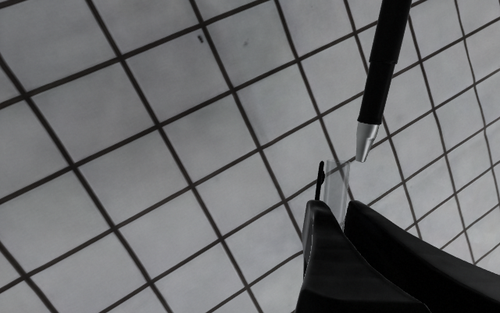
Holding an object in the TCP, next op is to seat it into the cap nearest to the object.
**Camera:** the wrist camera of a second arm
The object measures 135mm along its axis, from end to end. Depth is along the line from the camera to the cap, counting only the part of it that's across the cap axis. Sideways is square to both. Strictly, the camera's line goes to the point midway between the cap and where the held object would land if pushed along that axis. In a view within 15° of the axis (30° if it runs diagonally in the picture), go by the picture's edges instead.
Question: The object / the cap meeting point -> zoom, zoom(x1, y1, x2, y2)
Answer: zoom(300, 70, 420, 190)
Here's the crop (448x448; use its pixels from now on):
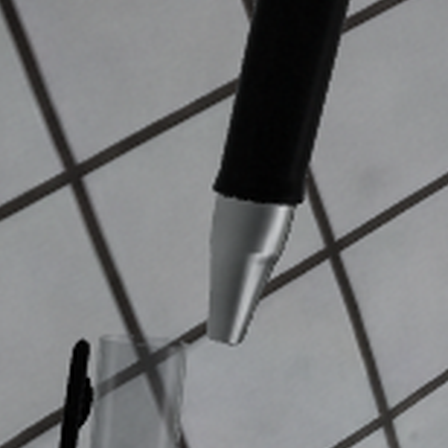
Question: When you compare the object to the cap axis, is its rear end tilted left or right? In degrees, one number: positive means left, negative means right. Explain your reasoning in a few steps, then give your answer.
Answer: Leading end at (223, 341)
30 mm back along its center line: (290, 47)
If it were straight, that would be at (253, 49)
The difference has a component of 34.6 px right
At about 10.97 px/mm, that's 34.6 / 10.97 = 3.2 mm
Its rear end leans asin(3.2 / 30) = 6° that way, so its leading end points left
=> -6
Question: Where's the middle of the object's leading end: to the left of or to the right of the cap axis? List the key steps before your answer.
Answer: Leading end at (223, 341), cap at (142, 340)
Gap along the axis ≈ 1.4 mm
Pushed straight in, it lands at (222, 353)
Its miss has a component of 80.5 px right
Scale that way ≈ 9.71 px/mm
Offset = 80.5 / 9.71 = 8.3 mm
=> Right
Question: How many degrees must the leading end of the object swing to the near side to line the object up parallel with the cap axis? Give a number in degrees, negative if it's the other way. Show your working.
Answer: If it were straight, the object would be seen about 84° from end-on
It's seen about 77° from end-on
Its rear end leans 84 - 77 = 7° to the near side, so its leading end points to the far side
=> 7
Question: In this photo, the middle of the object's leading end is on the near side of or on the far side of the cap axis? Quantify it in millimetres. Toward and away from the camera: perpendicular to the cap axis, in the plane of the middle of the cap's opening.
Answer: Unclear from this view: somewhere between 16.0 mm to the near side and 4.0 mm to the near side. I'd look again from closer, or from another side.
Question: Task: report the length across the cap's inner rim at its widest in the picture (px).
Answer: 83
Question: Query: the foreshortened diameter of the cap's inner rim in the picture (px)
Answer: 9
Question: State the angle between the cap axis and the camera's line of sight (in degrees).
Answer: 84
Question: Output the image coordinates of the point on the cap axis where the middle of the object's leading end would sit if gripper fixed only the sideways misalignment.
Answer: (144, 328)
